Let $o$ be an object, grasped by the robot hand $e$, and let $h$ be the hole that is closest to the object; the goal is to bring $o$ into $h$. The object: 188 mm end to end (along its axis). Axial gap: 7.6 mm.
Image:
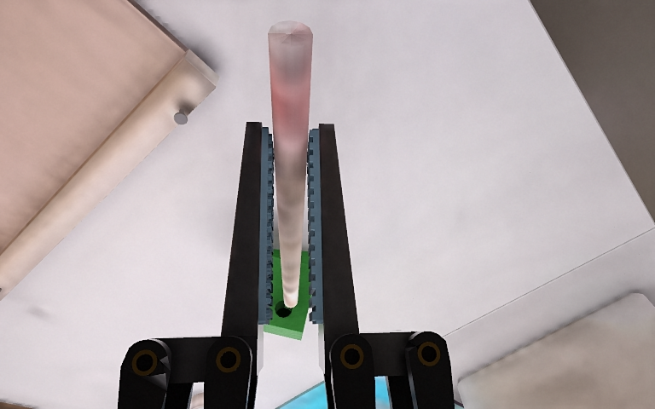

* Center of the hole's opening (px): x=283, y=308
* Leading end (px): x=290, y=301
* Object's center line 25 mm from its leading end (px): x=290, y=285
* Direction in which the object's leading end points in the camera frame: [-0.07, 0.55, 0.83]
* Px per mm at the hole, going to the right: 1.6
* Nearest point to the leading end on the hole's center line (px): x=283, y=306
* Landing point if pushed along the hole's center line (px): x=290, y=304
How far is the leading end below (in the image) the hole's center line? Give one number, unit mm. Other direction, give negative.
-3
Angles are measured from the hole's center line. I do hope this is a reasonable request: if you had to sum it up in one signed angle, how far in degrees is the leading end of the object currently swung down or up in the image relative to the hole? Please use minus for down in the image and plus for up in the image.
-6°
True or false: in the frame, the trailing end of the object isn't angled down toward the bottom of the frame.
True
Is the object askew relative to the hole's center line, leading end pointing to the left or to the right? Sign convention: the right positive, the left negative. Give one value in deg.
1
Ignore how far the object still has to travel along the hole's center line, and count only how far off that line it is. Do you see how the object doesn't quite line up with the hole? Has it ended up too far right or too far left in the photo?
It's ended up too far right.
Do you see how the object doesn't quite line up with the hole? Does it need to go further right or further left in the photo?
It needs to go further left.
